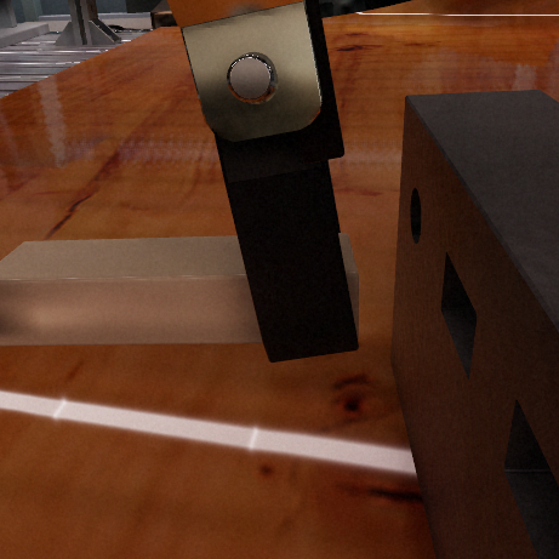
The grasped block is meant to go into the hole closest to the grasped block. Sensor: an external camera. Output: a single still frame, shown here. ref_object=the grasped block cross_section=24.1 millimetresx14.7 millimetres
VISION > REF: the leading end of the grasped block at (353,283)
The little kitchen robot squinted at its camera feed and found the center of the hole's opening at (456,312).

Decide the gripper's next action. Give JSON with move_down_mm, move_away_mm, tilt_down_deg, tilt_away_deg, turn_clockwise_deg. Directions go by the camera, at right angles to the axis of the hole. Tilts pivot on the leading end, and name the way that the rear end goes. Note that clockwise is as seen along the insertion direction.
{"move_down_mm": 6.2, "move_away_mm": 3.0, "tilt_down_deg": 0, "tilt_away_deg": 0, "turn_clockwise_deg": 8}
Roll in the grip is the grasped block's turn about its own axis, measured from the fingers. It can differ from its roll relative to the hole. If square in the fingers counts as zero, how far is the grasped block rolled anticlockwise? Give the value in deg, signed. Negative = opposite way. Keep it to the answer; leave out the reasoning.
0
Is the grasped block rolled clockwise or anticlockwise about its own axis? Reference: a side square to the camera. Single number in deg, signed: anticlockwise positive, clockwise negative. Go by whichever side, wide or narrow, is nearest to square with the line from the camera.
-24
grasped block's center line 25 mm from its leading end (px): (233,286)
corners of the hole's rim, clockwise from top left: (446,250), (477,315), (468,381), (440,309)
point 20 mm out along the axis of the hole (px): (359,313)
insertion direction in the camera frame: [1.00, -0.03, -0.08]
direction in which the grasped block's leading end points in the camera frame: [1.00, -0.03, -0.09]
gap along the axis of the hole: 21.4 mm
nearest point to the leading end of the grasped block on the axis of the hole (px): (353,313)
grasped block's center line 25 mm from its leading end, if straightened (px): (233,286)
